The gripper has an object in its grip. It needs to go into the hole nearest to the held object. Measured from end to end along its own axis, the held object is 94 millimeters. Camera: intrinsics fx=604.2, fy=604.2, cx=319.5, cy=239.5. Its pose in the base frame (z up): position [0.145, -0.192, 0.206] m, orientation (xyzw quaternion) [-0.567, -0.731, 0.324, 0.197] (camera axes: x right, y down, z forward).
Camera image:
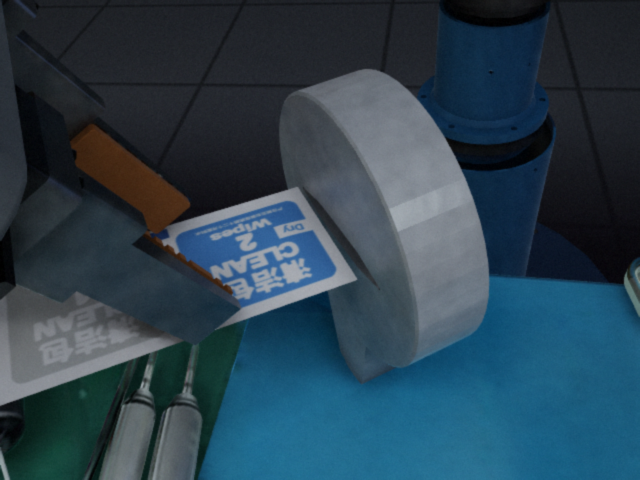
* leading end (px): [325, 229]
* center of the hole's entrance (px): [338, 234]
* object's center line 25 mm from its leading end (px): [246, 254]
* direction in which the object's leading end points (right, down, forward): [0.92, -0.30, 0.26]
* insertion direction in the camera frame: [0.89, -0.37, 0.26]
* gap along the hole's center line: 2.5 mm
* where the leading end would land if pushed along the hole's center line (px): [332, 226]
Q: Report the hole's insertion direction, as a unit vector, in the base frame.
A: [-0.68, 0.74, 0.00]
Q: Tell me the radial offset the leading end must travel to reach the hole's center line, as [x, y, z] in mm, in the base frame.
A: [2.7, 2.5, -0.1]
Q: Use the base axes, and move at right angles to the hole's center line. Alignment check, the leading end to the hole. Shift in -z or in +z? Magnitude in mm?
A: 0.1 mm -z
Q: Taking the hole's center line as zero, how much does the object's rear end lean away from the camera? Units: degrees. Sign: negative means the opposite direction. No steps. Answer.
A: 0
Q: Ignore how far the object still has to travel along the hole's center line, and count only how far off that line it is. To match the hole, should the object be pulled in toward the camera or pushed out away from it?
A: Pulled in
